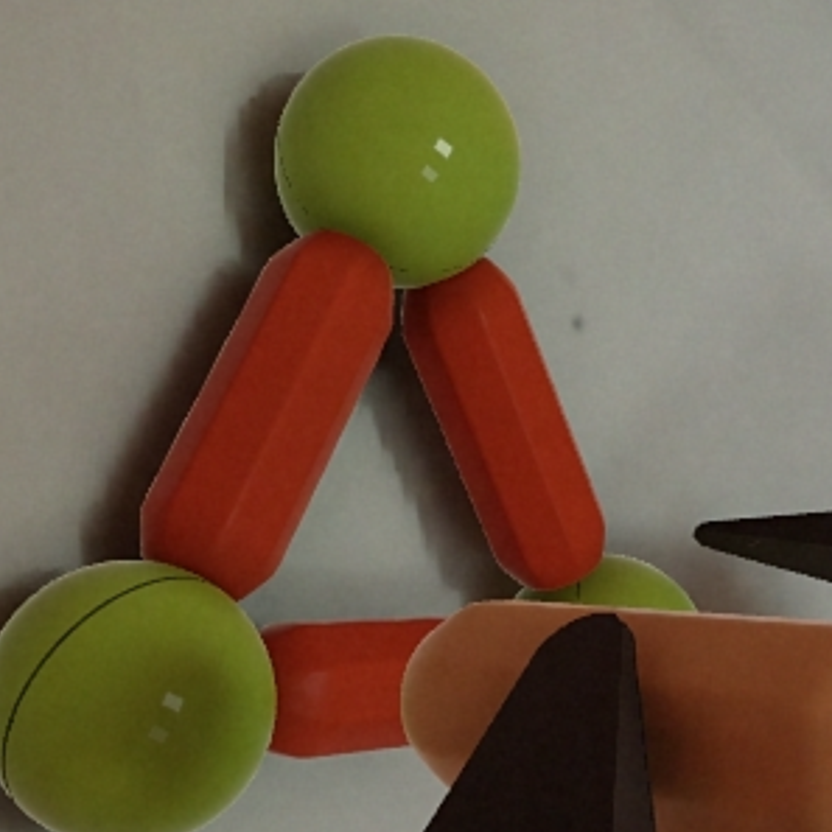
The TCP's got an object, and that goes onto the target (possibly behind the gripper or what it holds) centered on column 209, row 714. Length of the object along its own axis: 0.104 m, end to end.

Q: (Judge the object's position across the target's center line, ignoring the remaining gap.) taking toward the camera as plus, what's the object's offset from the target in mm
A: +3 mm
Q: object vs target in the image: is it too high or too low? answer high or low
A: high
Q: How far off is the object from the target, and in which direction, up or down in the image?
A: 5 mm up
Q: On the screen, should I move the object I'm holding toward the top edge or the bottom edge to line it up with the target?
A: bottom
